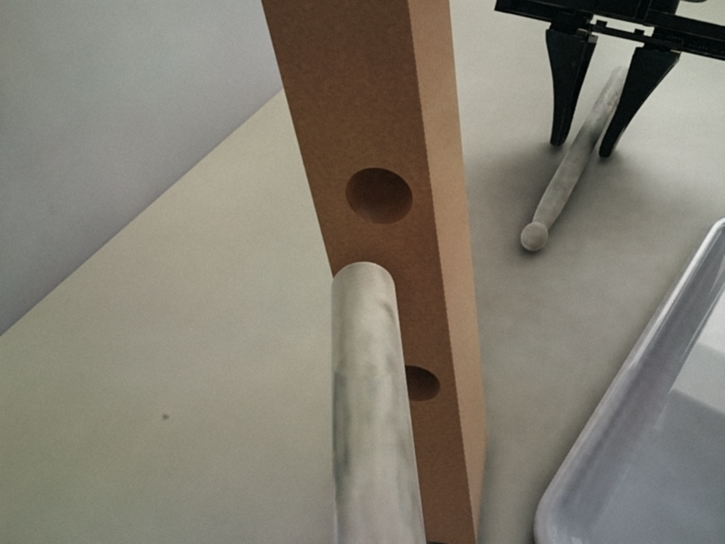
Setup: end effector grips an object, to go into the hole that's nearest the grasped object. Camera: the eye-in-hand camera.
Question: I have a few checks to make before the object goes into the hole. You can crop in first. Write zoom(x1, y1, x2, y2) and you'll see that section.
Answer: zoom(180, 20, 560, 400)
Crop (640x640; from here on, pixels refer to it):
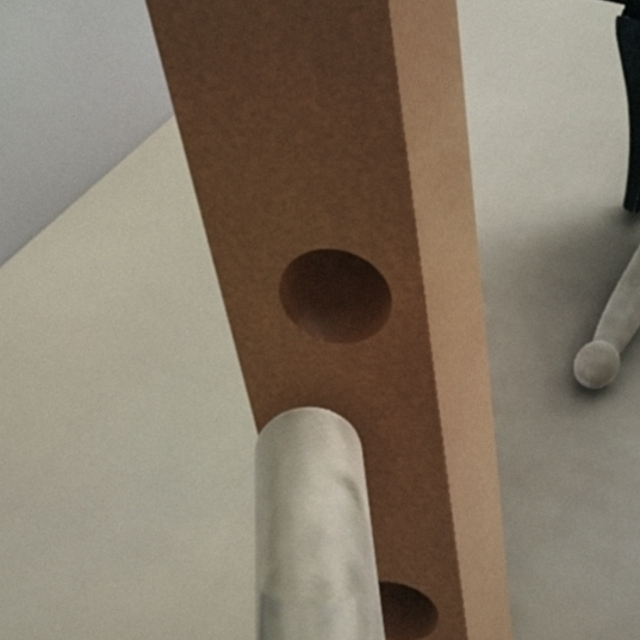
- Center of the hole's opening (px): (335, 297)
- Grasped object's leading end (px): (307, 442)
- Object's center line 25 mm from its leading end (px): (314, 570)
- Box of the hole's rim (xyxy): [278, 249, 391, 343]
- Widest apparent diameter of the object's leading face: 101 px
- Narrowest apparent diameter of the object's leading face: 79 px
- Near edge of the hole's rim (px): (349, 252)
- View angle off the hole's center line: 37.6°
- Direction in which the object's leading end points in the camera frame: [-0.04, -0.60, 0.80]
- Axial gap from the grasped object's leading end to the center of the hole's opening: 21.1 mm
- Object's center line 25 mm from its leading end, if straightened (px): (262, 580)
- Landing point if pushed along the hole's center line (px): (337, 347)
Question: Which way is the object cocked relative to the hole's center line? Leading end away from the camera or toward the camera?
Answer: Away
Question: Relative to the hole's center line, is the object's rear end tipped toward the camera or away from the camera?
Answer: Toward
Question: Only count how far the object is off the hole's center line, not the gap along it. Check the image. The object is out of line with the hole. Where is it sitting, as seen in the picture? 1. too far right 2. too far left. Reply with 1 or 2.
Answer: 1
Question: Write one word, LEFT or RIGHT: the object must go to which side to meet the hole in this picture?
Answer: LEFT
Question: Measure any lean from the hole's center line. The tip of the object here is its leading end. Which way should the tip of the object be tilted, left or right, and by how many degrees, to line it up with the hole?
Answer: Right, 12.7 degrees
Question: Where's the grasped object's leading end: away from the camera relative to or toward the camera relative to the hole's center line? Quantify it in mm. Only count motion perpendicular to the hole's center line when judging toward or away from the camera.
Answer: Away, 8.7 mm
